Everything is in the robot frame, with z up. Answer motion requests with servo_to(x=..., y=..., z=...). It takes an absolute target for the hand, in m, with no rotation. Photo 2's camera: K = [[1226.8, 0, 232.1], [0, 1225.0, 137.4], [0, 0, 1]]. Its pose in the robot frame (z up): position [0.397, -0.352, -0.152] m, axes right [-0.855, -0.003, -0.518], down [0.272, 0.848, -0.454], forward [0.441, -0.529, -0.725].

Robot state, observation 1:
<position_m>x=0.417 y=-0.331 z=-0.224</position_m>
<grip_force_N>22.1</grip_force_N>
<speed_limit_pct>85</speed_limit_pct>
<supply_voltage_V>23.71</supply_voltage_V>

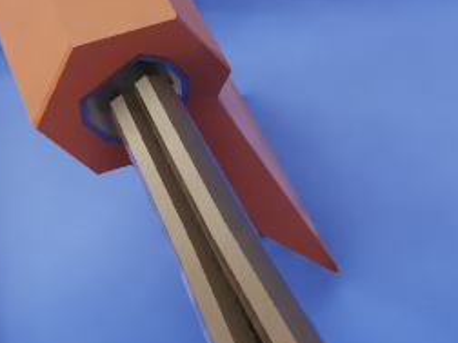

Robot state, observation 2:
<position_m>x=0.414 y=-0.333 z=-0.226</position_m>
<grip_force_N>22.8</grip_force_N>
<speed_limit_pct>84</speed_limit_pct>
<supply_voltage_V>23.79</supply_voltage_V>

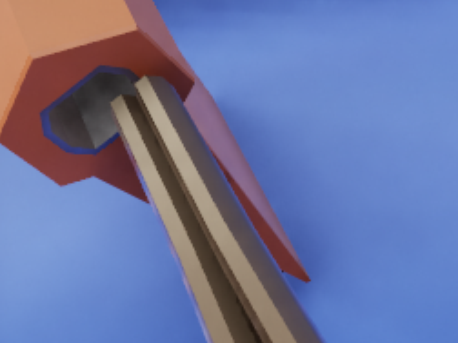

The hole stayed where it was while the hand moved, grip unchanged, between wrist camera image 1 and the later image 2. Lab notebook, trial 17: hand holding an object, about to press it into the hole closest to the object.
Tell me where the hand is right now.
x=0.414 y=-0.333 z=-0.226
